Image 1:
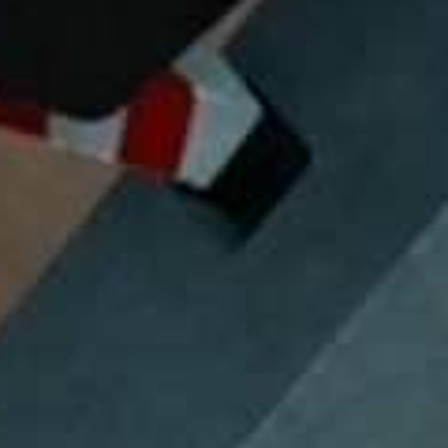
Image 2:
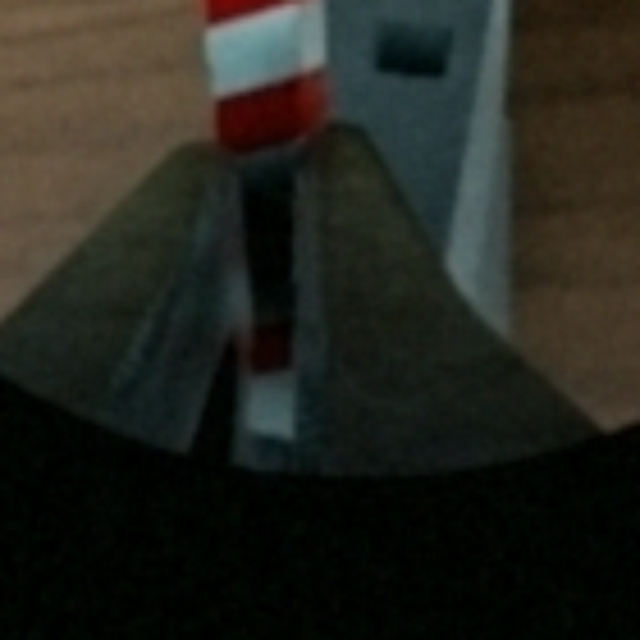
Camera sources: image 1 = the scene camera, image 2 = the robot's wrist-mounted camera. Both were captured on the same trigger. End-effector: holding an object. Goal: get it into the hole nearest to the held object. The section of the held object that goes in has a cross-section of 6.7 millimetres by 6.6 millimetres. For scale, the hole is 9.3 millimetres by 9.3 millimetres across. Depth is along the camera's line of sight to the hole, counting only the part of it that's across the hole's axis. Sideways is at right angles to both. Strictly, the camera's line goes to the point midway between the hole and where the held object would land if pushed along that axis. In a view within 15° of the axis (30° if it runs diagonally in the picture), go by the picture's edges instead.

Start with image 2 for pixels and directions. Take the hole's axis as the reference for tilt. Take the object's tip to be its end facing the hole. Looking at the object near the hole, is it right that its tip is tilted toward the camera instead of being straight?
Yes
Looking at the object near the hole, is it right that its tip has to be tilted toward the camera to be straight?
No
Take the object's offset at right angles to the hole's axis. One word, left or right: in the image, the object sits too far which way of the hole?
left
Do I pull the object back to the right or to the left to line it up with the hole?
right
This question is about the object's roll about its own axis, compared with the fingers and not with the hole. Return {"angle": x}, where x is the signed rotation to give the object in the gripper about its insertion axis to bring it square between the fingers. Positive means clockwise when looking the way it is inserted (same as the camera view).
{"angle": -14}
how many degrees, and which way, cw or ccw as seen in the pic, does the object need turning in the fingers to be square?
14° ccw
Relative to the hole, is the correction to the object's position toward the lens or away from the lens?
Away from the lens
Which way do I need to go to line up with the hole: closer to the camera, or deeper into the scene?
Deeper into the scene.
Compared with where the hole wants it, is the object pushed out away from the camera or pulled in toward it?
Pulled in
